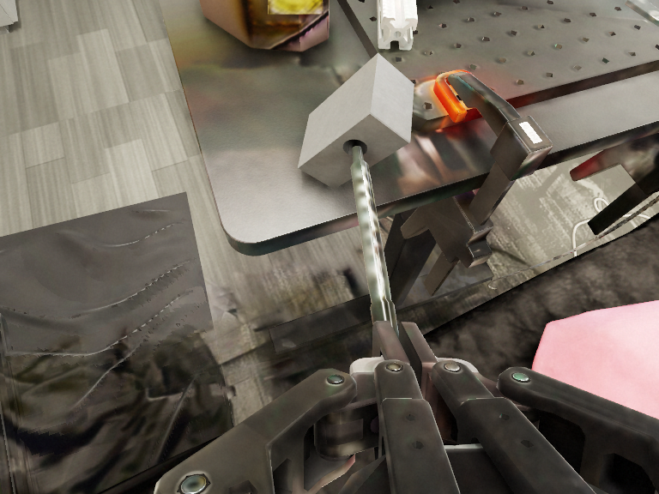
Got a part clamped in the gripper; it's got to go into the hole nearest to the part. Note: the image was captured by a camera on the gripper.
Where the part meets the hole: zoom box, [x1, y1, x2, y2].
[320, 100, 420, 200]
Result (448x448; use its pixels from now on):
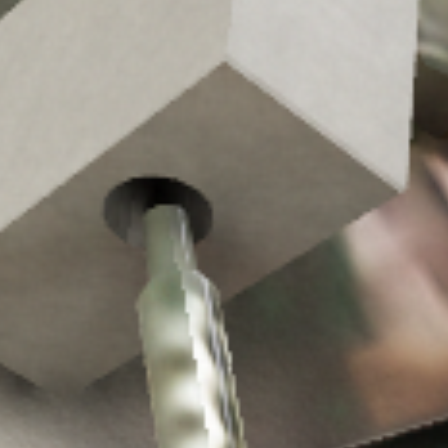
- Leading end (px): [164, 220]
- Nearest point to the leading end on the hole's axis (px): [157, 220]

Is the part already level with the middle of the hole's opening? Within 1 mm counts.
Yes

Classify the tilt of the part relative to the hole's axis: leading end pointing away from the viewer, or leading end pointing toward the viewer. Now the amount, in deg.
3° away

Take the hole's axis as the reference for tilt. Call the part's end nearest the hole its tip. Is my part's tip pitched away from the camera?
Yes.
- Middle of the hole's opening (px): [157, 214]

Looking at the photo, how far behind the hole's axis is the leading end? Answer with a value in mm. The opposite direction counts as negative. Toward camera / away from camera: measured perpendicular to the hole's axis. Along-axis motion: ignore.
0.0
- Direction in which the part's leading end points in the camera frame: [-0.09, -0.87, 0.48]
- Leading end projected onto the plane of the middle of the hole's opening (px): [165, 215]
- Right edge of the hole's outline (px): [213, 222]
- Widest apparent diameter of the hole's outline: 112 px
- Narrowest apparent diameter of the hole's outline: 75 px
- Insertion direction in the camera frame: [0.14, -0.88, 0.45]
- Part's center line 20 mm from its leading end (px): [184, 345]
